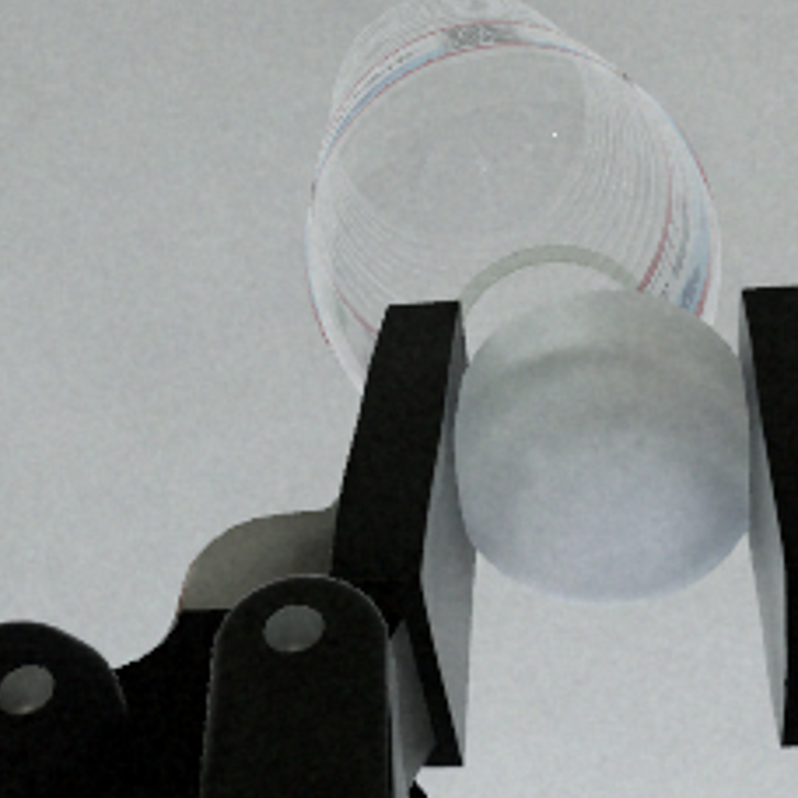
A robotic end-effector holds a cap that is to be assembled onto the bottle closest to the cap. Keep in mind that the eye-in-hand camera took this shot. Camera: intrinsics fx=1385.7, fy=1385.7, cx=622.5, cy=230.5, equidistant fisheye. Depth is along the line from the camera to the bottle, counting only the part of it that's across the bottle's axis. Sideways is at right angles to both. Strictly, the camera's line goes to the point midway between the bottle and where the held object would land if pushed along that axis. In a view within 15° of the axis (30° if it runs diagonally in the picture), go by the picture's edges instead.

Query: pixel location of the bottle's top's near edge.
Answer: [529, 301]
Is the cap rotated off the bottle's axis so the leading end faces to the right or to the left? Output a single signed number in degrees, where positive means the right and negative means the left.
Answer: 12
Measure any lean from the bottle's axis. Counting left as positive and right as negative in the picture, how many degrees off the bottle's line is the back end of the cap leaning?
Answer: 12°
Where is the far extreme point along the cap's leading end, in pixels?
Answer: [656, 541]
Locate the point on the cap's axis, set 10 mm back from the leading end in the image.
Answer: [604, 480]
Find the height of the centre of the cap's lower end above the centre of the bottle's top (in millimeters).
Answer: 28.5
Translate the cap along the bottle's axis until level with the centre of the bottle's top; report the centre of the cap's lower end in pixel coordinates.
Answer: [560, 326]
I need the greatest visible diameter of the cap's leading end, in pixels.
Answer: 301
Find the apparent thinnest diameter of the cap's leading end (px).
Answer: 262
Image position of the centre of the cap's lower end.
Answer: [605, 424]
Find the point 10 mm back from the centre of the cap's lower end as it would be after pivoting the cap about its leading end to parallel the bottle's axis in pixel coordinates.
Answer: [625, 469]
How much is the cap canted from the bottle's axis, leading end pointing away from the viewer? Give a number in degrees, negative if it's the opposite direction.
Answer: -2
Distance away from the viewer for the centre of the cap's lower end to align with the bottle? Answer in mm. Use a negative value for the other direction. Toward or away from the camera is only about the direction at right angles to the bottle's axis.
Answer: 7.1
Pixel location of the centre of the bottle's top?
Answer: [566, 386]
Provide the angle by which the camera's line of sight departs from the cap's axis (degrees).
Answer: 29
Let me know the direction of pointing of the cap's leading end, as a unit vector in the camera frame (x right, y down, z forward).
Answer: [-0.01, -0.36, 0.93]
